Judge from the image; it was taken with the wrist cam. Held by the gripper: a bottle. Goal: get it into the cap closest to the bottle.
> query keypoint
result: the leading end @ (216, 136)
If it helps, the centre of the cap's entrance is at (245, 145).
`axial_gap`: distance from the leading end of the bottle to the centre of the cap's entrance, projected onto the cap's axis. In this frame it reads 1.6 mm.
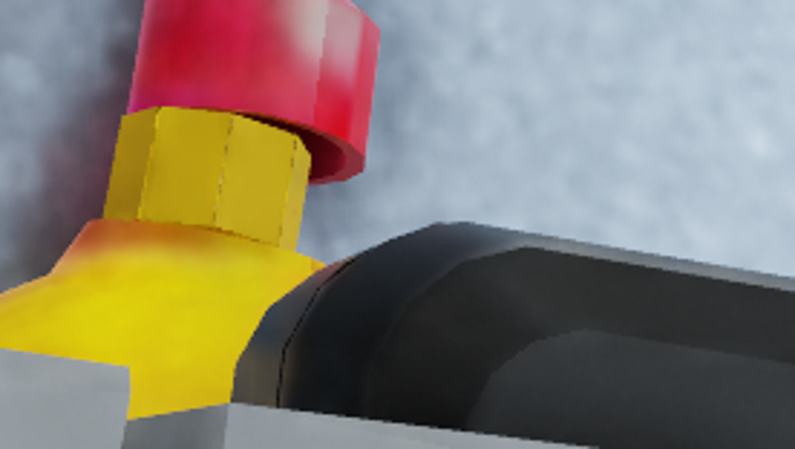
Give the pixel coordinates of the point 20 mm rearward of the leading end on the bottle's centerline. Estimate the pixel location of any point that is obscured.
(173, 384)
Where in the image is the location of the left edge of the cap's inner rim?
(143, 127)
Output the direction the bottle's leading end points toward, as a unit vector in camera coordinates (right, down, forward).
[0.19, -0.93, 0.31]
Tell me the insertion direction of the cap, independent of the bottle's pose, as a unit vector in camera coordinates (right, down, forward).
[0.19, -0.92, 0.35]
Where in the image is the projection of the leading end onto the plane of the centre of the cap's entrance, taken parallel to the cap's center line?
(219, 117)
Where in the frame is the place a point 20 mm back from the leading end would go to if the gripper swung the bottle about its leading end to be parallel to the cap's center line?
(174, 382)
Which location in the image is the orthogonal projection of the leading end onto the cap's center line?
(242, 163)
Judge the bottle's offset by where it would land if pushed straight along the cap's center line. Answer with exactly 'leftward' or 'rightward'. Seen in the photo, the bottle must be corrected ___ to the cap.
rightward
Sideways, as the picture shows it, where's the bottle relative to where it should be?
Too far left
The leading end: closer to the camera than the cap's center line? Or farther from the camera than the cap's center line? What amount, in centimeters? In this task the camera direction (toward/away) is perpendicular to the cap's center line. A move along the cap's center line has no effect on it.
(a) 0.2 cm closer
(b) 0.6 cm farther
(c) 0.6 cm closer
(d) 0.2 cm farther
c
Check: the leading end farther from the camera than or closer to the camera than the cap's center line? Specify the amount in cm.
closer, 0.6 cm
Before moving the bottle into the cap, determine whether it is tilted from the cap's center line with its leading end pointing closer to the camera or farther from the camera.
closer
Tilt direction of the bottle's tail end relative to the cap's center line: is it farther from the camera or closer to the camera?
farther
